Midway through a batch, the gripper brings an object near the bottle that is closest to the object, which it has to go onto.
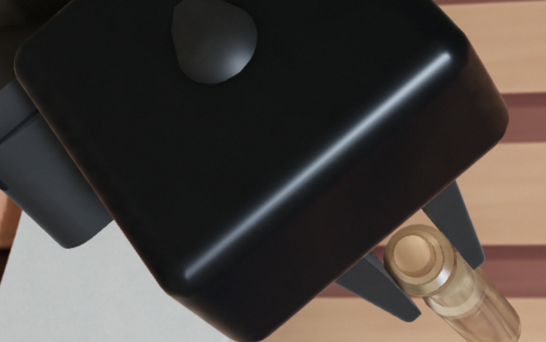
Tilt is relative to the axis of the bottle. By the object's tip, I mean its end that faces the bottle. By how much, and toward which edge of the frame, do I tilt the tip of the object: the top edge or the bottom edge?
8.9° toward the bottom edge
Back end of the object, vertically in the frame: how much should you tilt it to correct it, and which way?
8.9°, up
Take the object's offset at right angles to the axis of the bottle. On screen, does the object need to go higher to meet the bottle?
No
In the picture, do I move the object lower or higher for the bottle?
Move it lower in the picture.
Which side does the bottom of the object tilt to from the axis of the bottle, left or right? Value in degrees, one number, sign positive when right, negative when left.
-7.1
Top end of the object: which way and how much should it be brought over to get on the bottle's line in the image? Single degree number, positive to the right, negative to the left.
-7.1°
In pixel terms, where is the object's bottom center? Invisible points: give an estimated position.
(423, 263)
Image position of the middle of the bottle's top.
(441, 273)
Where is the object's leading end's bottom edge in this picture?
(423, 297)
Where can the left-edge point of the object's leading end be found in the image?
(389, 264)
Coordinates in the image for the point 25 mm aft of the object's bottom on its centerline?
(413, 254)
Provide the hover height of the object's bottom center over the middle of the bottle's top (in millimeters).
2.0 mm
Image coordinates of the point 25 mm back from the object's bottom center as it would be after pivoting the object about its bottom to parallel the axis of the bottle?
(397, 235)
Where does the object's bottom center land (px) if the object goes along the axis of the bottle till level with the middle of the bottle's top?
(425, 265)
